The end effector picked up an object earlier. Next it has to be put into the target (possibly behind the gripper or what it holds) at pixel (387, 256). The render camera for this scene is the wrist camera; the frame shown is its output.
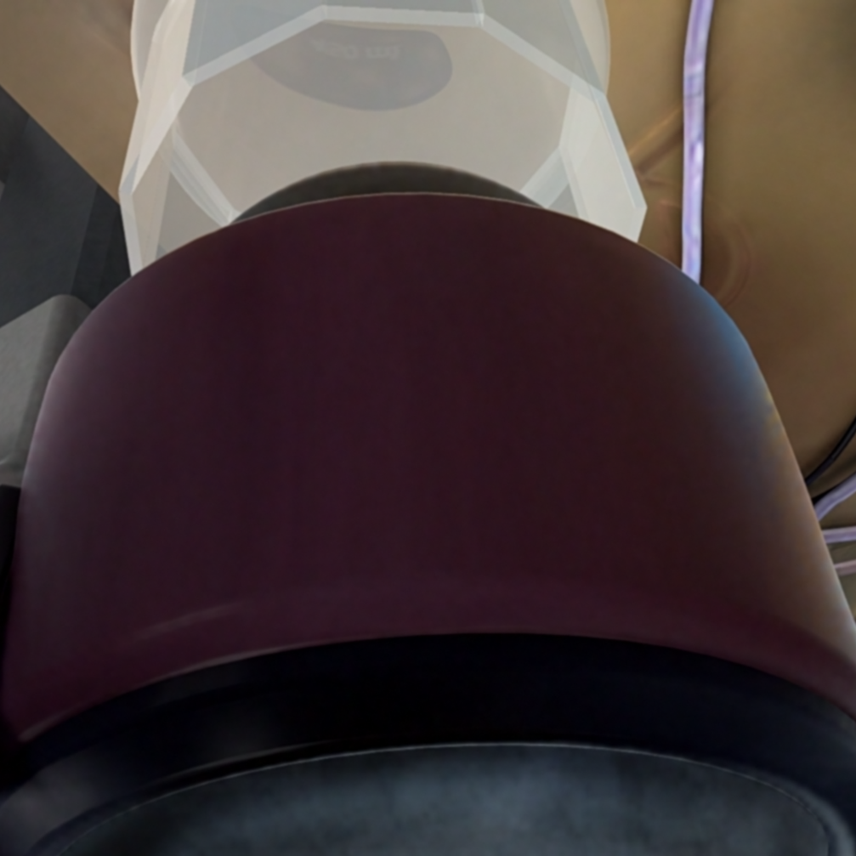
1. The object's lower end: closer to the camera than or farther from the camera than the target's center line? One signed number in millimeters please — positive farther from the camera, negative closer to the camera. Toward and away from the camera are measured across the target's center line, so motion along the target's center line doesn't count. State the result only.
3

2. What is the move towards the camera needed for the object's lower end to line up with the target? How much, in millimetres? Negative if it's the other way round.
3
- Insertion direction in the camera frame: [-0.08, -0.73, 0.68]
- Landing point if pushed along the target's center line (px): [392, 276]

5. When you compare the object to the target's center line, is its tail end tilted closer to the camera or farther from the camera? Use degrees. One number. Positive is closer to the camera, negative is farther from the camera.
-0.5
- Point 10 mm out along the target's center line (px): [391, 310]
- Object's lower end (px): [396, 326]
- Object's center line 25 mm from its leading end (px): [407, 494]

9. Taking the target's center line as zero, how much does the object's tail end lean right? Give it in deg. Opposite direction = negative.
-0.5
